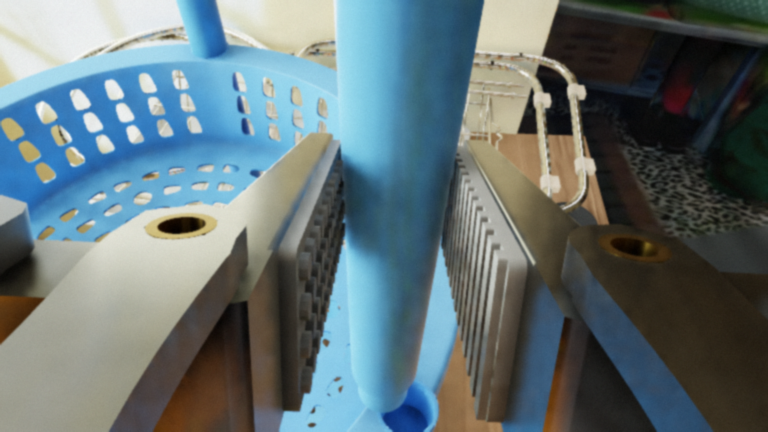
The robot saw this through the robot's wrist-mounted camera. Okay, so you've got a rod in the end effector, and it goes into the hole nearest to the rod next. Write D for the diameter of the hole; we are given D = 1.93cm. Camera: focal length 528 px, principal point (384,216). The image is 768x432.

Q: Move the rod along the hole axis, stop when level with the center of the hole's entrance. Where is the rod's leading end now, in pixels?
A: (382,397)

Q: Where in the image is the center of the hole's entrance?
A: (407,407)

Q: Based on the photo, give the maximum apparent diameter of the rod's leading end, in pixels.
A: 49 px

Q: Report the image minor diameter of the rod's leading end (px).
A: 47 px

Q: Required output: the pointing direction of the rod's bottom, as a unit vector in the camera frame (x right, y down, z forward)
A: [-0.03, 0.65, 0.76]

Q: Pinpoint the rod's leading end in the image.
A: (382,388)

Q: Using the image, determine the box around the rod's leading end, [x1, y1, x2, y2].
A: [358, 365, 407, 413]

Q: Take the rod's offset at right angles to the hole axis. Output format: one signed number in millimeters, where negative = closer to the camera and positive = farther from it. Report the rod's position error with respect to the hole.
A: 2.5

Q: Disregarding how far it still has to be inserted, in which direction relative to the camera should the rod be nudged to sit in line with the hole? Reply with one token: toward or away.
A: toward

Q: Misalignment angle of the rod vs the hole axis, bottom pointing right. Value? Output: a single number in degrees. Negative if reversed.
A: -0.5

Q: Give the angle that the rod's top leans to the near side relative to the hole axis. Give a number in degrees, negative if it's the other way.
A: -3.0

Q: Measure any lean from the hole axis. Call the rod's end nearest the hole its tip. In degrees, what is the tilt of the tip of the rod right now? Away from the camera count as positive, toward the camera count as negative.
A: -3.0°

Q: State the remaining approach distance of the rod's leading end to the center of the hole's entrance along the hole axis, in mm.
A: 9.4 mm
